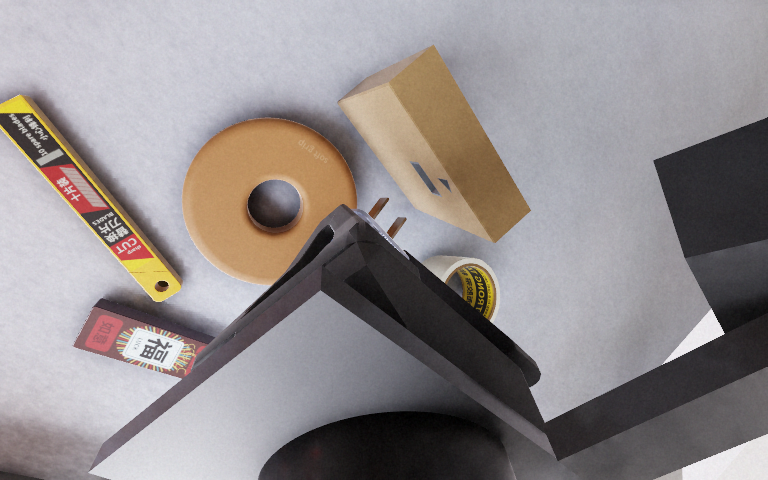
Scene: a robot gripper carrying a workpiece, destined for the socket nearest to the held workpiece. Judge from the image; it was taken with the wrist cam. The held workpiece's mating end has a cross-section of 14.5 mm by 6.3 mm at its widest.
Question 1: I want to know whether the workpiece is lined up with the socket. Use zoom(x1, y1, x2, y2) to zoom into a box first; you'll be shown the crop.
zoom(350, 130, 470, 250)
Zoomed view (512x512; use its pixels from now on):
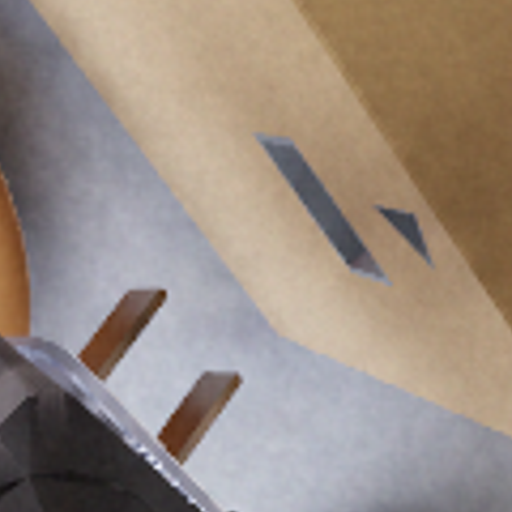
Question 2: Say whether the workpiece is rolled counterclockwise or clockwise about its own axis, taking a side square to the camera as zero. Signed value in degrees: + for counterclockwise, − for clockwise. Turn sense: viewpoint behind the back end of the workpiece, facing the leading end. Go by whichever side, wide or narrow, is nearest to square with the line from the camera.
-28
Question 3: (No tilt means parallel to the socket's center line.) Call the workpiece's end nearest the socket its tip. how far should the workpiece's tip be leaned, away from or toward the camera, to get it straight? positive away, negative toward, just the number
-15°
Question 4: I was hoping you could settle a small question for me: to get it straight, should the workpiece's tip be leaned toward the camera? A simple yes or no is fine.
Yes
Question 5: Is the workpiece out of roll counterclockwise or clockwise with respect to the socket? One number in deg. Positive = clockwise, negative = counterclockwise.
4
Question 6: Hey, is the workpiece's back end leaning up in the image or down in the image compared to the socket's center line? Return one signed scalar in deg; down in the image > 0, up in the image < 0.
11
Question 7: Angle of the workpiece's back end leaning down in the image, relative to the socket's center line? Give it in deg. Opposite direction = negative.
11
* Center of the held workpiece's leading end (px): (187,333)
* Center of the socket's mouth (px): (322,209)
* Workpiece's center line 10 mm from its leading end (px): (134,405)
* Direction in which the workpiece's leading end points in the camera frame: [0.56, -0.77, 0.32]
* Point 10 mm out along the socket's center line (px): (252,270)
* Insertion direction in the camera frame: [0.75, -0.66, 0.08]
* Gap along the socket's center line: 19.7 mm
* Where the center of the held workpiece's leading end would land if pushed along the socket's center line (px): (326,212)
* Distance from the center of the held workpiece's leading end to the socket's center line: 0.6 mm
